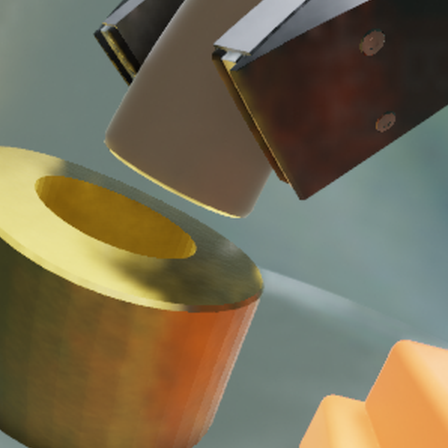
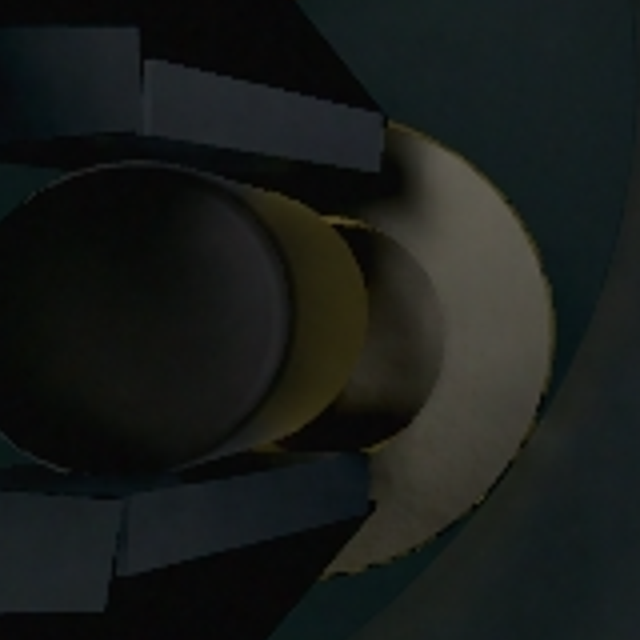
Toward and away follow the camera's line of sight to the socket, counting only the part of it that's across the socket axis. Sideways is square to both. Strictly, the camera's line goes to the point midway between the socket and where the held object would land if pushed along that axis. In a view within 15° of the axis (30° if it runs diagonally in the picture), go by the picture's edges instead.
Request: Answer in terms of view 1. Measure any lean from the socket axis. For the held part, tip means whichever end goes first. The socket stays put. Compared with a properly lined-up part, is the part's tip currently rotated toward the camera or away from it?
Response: The tip is rotated 3° toward the camera.
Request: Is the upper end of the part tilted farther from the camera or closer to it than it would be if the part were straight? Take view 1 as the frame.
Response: farther
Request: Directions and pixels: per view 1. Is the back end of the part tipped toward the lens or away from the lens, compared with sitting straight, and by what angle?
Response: Away from the lens, 3°
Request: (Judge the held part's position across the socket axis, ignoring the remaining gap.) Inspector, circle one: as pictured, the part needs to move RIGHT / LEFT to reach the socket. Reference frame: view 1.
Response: Left
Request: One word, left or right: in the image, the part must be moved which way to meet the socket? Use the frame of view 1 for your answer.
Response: left
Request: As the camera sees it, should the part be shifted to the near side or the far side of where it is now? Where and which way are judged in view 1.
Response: the near side
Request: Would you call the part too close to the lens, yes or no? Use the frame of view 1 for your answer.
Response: No
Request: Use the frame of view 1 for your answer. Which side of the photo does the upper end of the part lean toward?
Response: The right.
